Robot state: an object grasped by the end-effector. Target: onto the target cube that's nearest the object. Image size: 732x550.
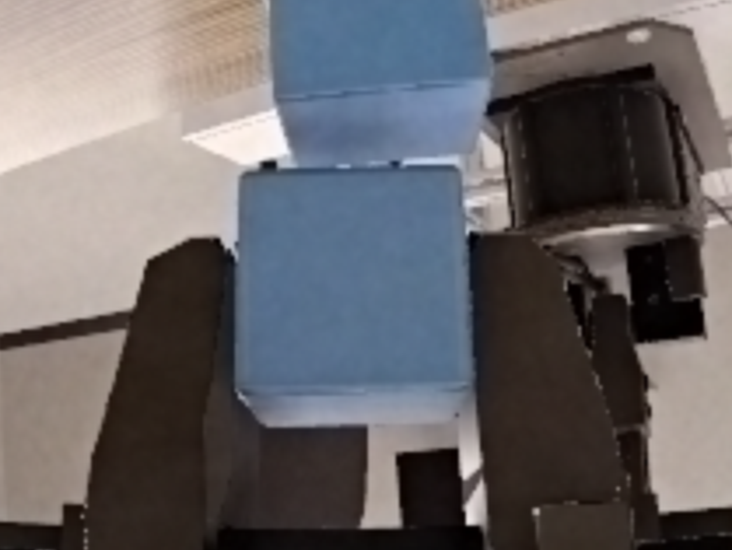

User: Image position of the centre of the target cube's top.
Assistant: (384, 130)

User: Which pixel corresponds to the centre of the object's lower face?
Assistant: (351, 206)

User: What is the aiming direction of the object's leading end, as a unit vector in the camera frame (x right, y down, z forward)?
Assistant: [-0.02, -0.95, 0.30]

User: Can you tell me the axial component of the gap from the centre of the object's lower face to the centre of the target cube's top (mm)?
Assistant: 11.2 mm

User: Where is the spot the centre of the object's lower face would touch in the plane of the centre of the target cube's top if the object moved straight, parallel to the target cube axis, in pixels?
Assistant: (345, 133)

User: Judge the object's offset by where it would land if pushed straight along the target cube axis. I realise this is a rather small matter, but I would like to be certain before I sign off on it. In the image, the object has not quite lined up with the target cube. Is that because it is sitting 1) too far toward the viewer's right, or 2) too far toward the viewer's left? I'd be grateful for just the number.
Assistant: 2

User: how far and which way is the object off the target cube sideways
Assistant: 5.7 mm left

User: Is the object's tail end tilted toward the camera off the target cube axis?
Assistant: yes

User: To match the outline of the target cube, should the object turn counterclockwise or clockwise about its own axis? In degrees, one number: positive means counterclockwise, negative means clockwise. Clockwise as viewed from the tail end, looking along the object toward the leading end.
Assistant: 2

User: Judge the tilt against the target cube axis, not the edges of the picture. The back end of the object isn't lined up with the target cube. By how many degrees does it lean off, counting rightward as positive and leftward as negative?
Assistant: -3°
